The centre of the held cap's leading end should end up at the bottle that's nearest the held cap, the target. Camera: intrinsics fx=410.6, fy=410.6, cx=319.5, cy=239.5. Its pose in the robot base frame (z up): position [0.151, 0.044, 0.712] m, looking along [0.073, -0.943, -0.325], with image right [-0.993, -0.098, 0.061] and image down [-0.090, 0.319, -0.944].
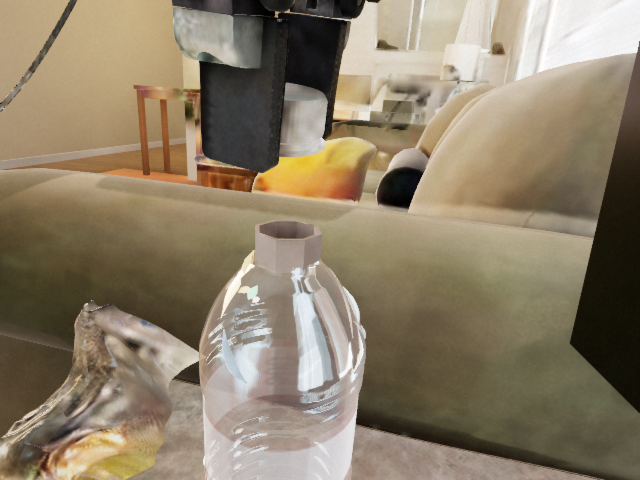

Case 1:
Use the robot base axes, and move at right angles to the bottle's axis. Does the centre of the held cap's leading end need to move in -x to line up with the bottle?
Yes
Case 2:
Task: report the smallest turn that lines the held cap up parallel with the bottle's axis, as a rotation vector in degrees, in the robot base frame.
[11, 5, 0]
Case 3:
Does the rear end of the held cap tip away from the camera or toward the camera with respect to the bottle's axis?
Toward
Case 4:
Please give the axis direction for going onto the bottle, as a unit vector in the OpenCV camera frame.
[-0.06, 0.94, 0.33]
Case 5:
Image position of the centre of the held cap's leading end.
(277, 141)
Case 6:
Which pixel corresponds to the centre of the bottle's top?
(288, 229)
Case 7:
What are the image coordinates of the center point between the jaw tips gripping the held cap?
(274, 147)
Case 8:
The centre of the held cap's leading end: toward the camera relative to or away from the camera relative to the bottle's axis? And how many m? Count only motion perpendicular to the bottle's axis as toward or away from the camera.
0.005 m toward
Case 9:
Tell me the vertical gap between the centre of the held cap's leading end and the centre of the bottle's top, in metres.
0.031
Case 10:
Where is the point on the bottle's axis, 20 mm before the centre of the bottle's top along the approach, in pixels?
(290, 172)
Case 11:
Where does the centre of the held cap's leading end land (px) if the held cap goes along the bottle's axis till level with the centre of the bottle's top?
(274, 233)
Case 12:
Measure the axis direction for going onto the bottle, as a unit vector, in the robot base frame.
[0.00, 0.00, -1.00]
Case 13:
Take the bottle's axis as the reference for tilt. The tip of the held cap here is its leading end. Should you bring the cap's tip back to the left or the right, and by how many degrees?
The right, 3°
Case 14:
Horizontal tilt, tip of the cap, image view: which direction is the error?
Left
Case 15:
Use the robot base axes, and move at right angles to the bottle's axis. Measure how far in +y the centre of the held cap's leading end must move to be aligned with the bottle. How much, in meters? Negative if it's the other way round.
-0.005
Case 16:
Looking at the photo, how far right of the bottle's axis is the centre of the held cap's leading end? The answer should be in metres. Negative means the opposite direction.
-0.005
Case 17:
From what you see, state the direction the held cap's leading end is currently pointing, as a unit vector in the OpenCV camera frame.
[-0.12, 0.86, 0.50]
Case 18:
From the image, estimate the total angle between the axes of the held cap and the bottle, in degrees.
12
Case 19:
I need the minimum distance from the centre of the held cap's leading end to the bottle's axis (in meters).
0.006
